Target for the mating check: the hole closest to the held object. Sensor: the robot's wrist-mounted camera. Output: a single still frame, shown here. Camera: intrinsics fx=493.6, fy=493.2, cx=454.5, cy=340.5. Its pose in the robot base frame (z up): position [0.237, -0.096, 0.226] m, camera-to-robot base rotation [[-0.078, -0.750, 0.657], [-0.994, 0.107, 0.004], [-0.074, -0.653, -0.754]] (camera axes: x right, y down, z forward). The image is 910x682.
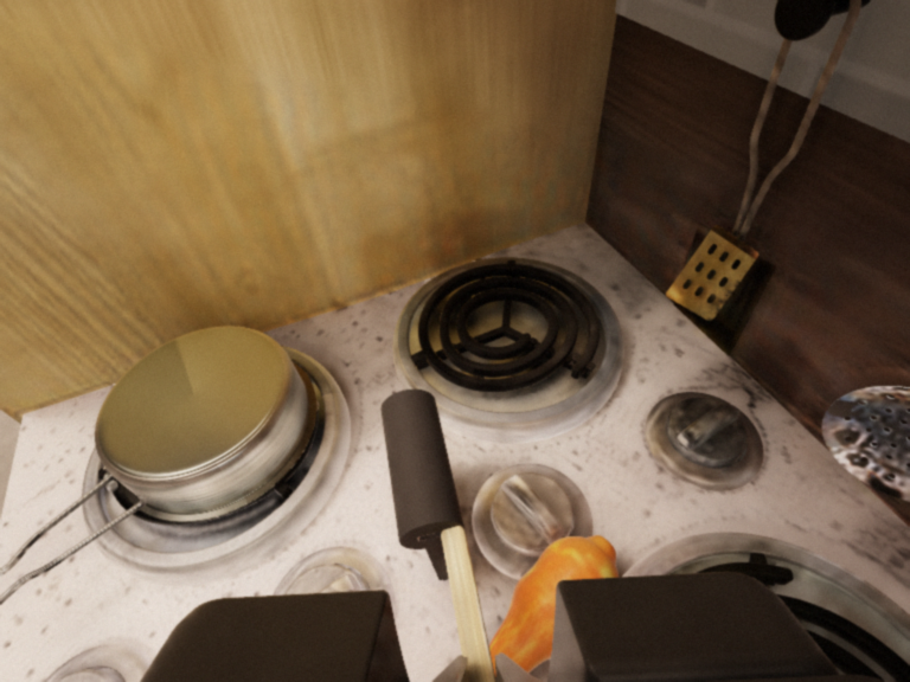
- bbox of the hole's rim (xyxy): [418, 530, 445, 541]

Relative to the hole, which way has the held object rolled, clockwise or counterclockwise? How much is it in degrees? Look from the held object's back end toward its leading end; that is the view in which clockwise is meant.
counterclockwise, 8°

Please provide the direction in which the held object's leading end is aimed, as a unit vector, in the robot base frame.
[0.99, 0.12, 0.00]
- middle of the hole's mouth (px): x=432, y=535
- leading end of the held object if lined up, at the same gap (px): x=432, y=537
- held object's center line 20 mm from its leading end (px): x=464, y=591

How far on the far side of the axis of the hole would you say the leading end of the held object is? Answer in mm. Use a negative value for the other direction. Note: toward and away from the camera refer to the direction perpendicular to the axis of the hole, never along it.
-3.7
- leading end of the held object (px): x=452, y=529
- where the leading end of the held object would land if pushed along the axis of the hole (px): x=451, y=527

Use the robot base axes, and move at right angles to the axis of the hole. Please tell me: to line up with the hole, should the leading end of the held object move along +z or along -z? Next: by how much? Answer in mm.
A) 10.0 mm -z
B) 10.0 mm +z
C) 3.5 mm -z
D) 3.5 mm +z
C
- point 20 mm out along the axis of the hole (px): x=443, y=597

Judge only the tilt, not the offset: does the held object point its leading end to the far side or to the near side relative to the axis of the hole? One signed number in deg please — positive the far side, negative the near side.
0

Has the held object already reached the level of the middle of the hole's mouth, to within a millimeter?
yes
